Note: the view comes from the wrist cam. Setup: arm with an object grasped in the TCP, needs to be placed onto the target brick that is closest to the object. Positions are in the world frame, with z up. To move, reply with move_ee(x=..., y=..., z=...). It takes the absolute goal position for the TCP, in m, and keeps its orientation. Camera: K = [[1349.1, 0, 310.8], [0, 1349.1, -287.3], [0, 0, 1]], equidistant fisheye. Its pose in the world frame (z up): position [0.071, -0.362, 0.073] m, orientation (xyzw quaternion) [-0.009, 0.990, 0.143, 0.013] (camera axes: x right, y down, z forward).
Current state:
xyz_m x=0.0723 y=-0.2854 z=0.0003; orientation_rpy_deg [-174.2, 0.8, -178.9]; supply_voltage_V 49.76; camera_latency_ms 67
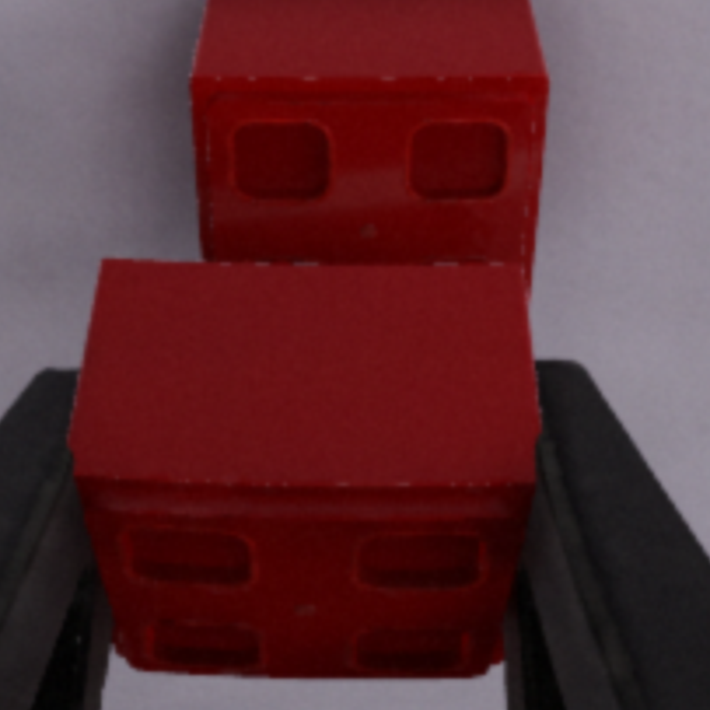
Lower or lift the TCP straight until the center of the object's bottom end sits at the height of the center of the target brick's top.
move_ee(x=0.0723, y=-0.2854, z=-0.0166)
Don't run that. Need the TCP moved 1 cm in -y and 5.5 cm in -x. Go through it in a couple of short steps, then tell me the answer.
Now at x=0.0723 y=-0.2854 z=0.0003
Move by x=-0.0550 y=-0.0100 z=0.0000
x: 0.0723 - 0.0550 = 0.0173
y: -0.2854 - 0.0100 = -0.2954
z: 0.0003 + 0.0000 = 0.0003
So: move_ee(x=0.0173, y=-0.2954, z=0.0003)
